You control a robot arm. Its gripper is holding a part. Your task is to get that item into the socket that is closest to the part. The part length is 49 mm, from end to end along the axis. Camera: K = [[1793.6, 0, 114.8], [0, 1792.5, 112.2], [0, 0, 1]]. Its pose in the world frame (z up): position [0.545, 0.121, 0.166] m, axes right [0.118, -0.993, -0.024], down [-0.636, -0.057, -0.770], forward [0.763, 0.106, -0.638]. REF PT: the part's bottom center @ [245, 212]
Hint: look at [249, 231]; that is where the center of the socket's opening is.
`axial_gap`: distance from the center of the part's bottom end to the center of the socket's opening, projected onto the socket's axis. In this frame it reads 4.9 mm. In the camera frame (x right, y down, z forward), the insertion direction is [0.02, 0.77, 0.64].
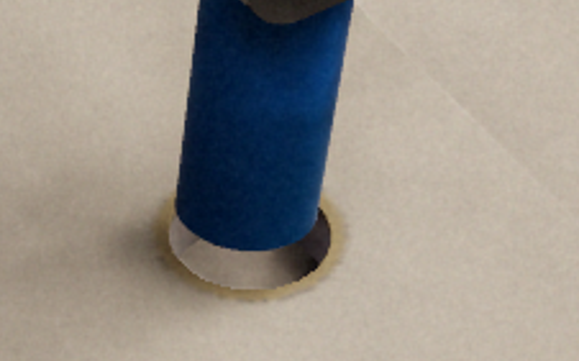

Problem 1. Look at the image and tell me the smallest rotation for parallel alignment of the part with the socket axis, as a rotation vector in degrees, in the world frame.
[-5, -8, 0]

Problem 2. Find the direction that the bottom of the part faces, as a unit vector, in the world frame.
[-0.14, 0.08, -0.99]

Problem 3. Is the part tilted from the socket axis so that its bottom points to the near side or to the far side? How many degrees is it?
Near side, 8.0°
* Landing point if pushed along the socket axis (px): [244, 245]

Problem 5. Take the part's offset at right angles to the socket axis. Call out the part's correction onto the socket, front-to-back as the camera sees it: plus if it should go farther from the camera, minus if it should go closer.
+2 mm

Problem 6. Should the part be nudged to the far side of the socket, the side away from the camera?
Yes

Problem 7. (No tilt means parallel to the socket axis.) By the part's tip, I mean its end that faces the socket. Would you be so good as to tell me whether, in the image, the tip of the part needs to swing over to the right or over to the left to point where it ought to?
It needs to swing 5.1° over to the right.

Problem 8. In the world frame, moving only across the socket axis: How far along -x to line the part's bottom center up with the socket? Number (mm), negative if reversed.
-2
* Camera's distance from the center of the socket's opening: 20.0 cm
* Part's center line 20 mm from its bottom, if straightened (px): [249, 68]

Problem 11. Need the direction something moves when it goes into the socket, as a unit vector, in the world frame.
[0.00, 0.00, -1.00]
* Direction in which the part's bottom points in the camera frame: [-0.08, 0.85, 0.53]
